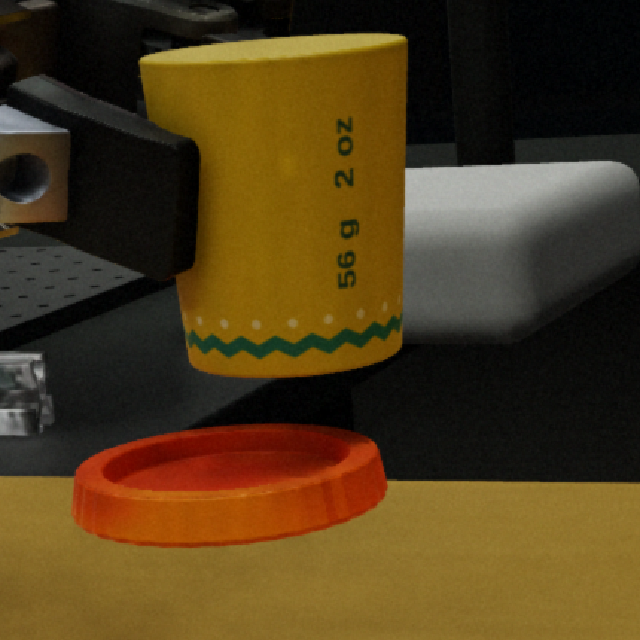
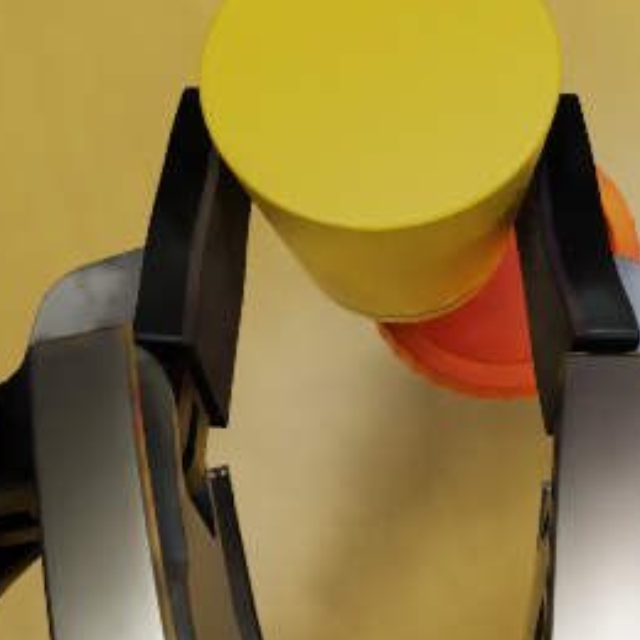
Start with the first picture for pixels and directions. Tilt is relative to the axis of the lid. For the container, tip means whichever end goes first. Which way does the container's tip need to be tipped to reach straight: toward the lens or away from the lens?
Toward the lens, by 2°.

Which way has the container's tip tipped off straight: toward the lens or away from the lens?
Away from the lens, by 2°.

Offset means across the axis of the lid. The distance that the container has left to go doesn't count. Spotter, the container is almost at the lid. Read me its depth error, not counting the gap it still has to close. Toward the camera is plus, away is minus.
-10.9 mm

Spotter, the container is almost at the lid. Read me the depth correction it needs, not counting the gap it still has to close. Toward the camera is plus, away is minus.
+10.9 mm

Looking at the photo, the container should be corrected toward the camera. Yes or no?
Yes

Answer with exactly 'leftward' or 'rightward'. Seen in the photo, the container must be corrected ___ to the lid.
leftward

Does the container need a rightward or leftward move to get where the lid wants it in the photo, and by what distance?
Leftward, 12.5 mm

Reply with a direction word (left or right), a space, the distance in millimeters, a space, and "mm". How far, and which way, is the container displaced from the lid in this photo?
right 12.5 mm
